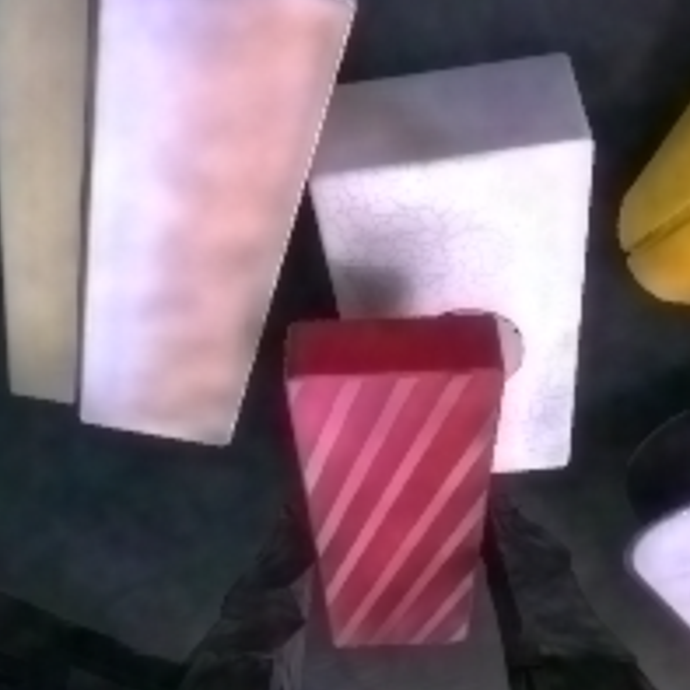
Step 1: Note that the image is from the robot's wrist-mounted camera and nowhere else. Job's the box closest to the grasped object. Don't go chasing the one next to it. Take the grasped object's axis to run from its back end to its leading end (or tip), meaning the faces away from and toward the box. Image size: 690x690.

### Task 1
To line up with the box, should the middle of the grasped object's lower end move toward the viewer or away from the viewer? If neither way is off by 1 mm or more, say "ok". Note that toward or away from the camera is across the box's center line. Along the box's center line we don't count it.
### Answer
Toward
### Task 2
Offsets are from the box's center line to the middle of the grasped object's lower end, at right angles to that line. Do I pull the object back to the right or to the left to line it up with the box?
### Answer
right
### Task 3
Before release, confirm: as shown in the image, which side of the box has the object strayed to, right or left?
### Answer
Left
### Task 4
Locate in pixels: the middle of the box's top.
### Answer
(463,357)
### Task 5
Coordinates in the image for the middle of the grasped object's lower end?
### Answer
(395,491)
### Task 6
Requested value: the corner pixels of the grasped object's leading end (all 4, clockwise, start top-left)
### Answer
(285,319), (498,310), (462,596), (332,601)
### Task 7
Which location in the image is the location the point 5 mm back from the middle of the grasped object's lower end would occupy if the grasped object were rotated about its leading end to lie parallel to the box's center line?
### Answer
(396,519)
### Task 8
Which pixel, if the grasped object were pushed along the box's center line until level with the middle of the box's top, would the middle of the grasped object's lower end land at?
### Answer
(392,403)
